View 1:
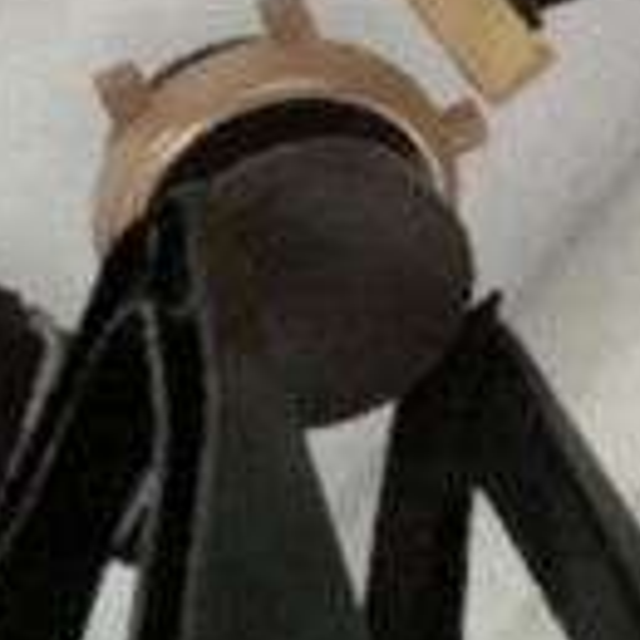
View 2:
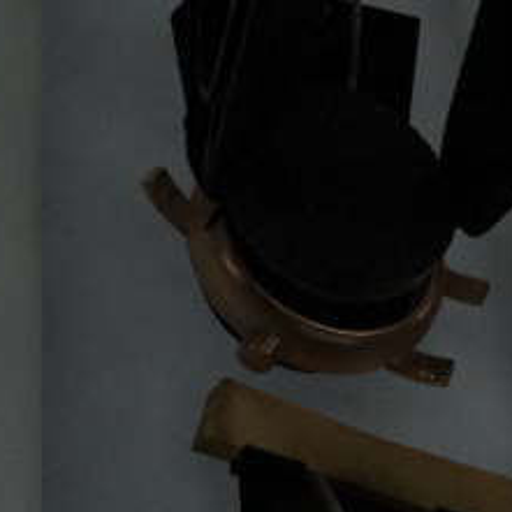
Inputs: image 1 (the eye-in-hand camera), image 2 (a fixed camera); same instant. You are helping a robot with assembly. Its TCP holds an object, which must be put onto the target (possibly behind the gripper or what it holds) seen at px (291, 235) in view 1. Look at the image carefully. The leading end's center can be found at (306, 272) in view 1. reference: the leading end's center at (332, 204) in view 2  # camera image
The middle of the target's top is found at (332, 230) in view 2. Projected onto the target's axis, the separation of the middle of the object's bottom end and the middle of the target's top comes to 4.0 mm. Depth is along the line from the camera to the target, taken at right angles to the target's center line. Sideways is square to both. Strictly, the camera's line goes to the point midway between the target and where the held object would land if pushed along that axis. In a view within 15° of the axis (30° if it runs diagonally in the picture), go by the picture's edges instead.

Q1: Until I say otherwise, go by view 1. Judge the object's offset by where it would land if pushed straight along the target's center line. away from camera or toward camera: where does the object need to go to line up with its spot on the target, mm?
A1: toward camera, 2.3 mm
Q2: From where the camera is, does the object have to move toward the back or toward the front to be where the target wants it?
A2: front
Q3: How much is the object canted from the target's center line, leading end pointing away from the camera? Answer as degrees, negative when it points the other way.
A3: -1
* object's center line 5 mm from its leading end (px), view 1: (318, 299)
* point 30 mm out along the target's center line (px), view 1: (374, 412)
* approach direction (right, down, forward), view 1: [-0.30, -0.53, 0.79]
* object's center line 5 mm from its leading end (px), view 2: (346, 184)
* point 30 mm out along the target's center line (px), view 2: (430, 98)
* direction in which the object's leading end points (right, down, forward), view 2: [-0.41, 0.47, 0.78]
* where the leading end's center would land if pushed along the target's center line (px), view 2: (320, 220)
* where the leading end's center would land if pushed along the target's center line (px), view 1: (296, 251)
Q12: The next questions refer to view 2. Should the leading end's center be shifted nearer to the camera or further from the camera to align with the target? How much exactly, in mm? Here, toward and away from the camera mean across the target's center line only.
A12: 0.2 mm nearer
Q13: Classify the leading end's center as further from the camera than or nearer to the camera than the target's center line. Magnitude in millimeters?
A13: 0.2 mm further
